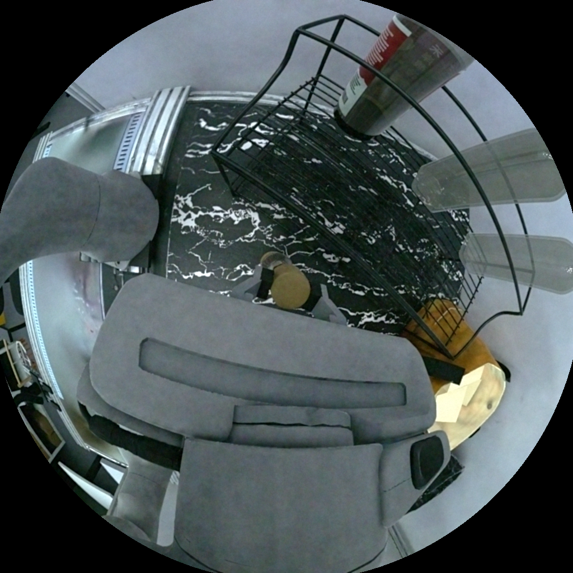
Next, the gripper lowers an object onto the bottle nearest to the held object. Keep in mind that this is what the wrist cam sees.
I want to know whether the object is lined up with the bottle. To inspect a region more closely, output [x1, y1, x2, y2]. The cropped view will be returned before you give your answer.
[230, 240, 330, 340]
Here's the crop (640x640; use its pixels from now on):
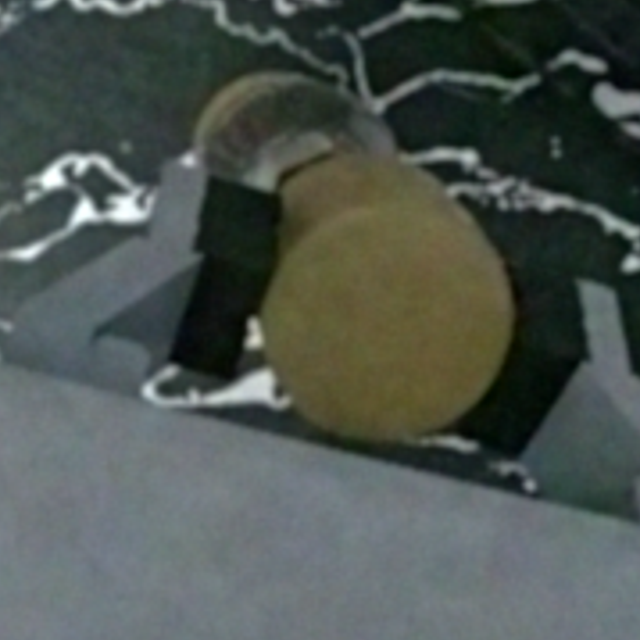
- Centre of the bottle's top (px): [328, 220]
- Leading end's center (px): [360, 262]
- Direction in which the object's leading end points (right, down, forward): [-0.13, -0.30, 0.95]
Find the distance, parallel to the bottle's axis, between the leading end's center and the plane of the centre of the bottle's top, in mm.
Unclear from nearly end-on: about 17 to 38 mm. A look from the side would help.
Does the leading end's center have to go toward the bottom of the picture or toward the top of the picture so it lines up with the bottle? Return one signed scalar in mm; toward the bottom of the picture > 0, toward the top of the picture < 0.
-2.3
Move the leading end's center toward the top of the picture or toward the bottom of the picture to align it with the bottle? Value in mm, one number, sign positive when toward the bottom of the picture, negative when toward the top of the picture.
-2.3
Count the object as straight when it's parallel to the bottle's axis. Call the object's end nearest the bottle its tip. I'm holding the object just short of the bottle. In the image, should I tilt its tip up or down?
Down
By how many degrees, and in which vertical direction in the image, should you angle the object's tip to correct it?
7.1° down
